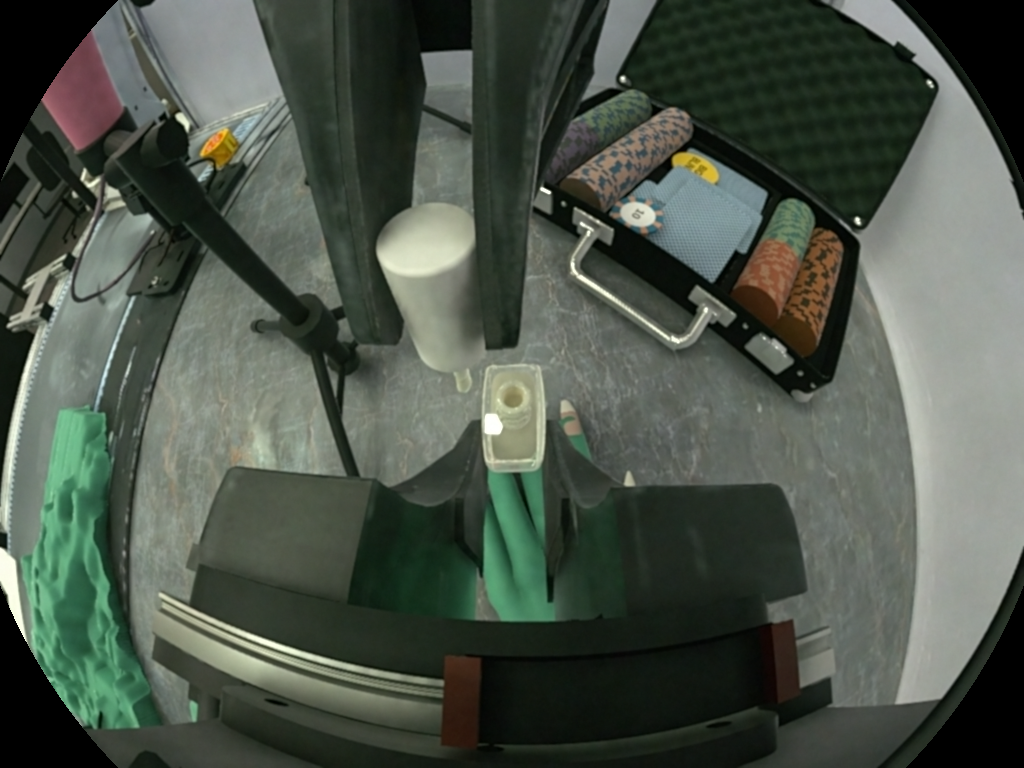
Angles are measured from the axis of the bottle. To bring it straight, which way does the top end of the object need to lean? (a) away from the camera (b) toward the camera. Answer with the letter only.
b
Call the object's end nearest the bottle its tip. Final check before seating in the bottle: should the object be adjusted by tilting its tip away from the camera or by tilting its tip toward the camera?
It should be adjusted by tilting its tip 3° away from the camera.
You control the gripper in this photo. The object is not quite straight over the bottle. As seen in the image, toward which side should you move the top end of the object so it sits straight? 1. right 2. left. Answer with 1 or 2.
2
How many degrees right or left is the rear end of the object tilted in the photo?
3° right.
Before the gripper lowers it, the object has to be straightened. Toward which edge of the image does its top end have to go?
Left
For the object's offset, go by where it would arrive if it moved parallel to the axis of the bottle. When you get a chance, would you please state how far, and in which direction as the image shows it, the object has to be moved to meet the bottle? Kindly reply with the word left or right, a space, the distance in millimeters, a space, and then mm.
right 12.7 mm
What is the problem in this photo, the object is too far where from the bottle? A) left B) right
A
